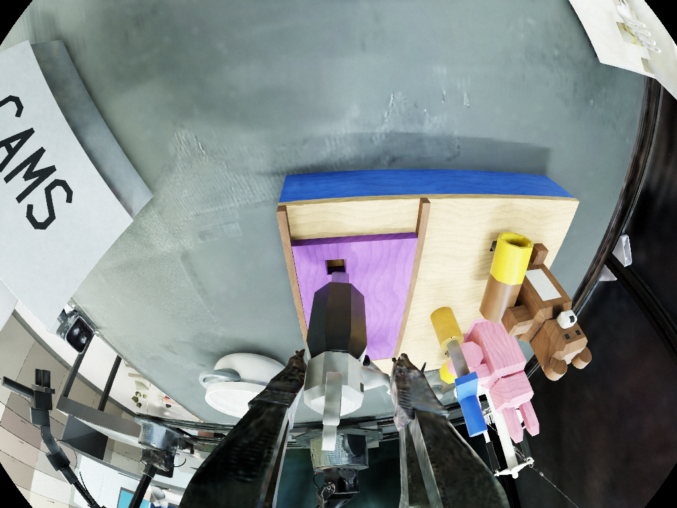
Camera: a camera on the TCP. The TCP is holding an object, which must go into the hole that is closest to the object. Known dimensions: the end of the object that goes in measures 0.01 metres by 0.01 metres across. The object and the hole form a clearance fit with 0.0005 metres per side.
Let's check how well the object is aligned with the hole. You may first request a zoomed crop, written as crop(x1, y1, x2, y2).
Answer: crop(290, 240, 390, 340)
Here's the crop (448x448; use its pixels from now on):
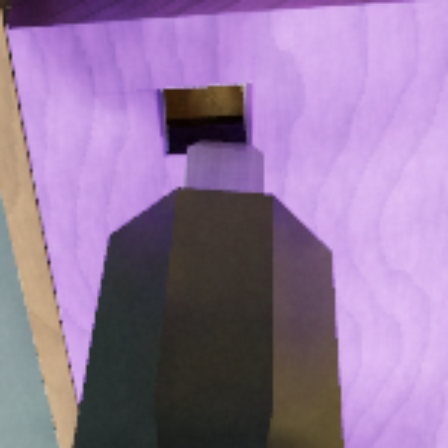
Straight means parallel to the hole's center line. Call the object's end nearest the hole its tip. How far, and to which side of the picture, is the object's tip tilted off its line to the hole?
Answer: 5° to the right
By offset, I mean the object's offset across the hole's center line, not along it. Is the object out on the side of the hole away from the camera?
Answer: Yes
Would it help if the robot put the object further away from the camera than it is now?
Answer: No
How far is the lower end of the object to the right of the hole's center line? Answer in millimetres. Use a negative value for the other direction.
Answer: 2
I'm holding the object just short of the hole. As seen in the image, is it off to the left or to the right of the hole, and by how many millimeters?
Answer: To the right, 2 mm
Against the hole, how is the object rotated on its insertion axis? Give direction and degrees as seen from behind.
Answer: Clockwise 6°
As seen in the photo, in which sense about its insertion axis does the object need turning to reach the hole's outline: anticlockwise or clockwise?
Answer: anticlockwise
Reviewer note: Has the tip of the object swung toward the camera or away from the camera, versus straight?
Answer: The tip has swung 9° away from the camera.
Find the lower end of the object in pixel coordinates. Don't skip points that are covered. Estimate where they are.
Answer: (224, 163)
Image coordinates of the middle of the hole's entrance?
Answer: (206, 122)
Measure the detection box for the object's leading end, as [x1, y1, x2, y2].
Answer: [192, 136, 256, 190]
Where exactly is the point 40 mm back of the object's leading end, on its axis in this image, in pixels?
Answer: (212, 371)
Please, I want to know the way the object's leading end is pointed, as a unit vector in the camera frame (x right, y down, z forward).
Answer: [0.04, -0.50, 0.87]
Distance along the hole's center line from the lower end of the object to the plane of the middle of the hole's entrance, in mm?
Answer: 4 mm
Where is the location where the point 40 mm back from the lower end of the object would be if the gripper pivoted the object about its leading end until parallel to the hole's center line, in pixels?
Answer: (249, 407)
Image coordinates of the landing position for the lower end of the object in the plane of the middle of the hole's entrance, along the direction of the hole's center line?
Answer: (222, 145)
